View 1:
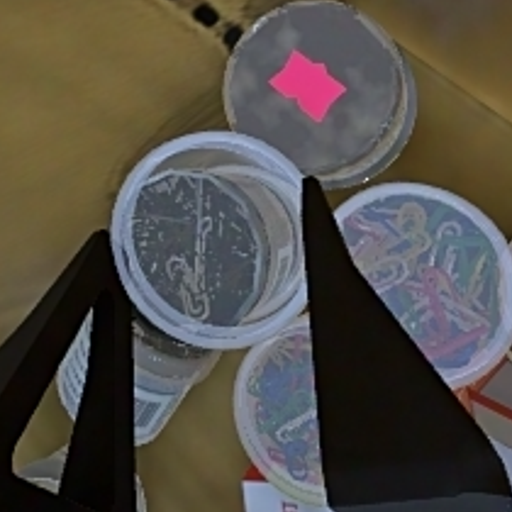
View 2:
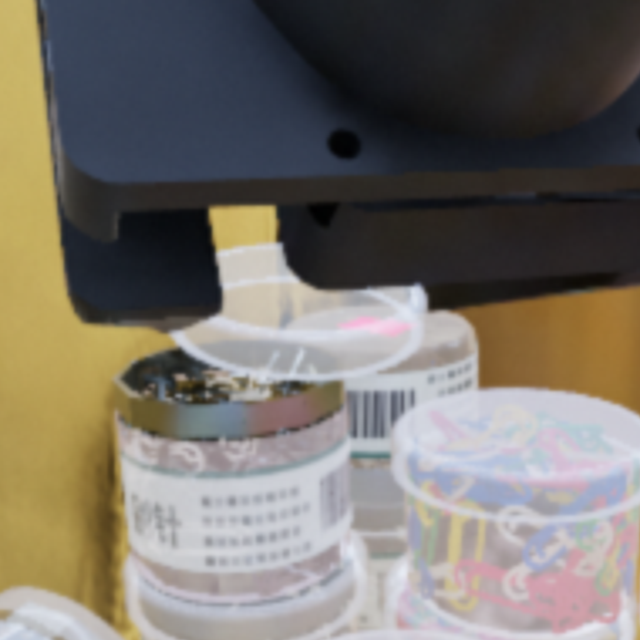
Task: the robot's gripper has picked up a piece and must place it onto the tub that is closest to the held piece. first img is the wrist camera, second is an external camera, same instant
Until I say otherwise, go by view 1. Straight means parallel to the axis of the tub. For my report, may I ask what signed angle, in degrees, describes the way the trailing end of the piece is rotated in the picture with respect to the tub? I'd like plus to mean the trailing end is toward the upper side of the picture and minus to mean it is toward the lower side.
-10.4°
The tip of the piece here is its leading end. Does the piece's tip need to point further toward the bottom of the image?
Yes
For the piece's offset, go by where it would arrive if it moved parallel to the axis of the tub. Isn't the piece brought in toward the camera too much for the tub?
Yes
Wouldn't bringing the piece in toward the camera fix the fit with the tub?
No
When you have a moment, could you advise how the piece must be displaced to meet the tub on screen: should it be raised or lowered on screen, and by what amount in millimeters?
Lowered, 2.7 mm
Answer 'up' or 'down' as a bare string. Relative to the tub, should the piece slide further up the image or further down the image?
down
